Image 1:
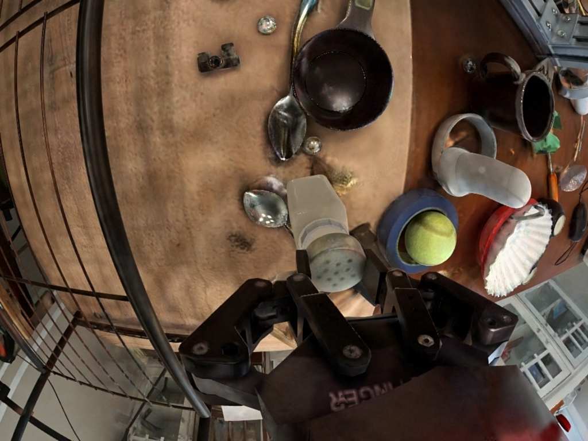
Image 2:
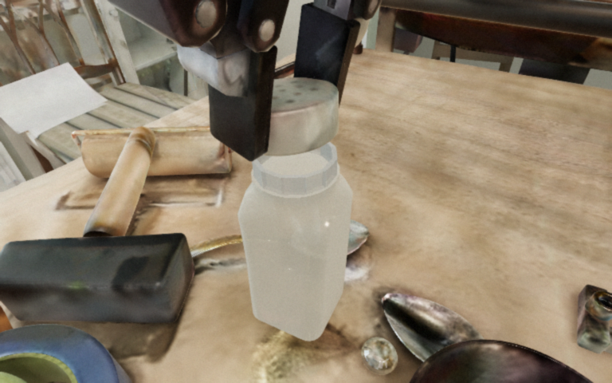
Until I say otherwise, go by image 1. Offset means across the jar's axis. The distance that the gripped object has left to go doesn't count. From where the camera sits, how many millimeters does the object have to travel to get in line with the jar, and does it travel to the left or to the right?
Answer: 1.9 mm, to the left

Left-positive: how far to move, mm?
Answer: 1.9 mm

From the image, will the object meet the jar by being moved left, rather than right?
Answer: Yes

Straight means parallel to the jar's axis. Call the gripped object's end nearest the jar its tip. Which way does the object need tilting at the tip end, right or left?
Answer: Left

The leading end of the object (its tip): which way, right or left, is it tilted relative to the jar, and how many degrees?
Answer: Right, 3°

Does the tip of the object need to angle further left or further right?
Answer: Further left

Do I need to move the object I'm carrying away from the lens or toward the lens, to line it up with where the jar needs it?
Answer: I need to move it toward the lens.

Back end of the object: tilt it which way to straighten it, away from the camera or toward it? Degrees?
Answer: Toward the camera, 4°

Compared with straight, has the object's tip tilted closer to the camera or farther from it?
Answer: Closer to the camera.

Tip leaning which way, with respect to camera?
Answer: Toward the camera.
